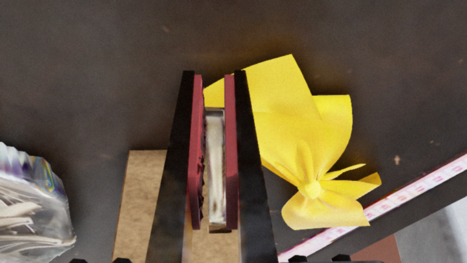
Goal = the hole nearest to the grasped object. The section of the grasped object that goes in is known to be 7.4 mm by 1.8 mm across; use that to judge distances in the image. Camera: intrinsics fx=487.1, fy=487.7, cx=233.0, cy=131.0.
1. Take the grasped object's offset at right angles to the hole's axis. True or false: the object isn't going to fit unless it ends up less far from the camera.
False

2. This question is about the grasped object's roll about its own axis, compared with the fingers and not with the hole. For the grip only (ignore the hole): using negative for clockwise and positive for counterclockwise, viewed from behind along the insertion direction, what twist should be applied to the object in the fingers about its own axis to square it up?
7°

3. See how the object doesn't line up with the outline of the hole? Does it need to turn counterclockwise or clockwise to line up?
counterclockwise

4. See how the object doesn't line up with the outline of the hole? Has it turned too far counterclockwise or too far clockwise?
clockwise

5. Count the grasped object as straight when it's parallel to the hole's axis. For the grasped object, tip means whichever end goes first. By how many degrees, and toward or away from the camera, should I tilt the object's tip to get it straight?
22 degrees, away from the camera.

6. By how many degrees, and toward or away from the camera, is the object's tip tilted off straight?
22 degrees, toward the camera.

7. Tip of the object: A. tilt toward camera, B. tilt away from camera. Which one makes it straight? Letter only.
B
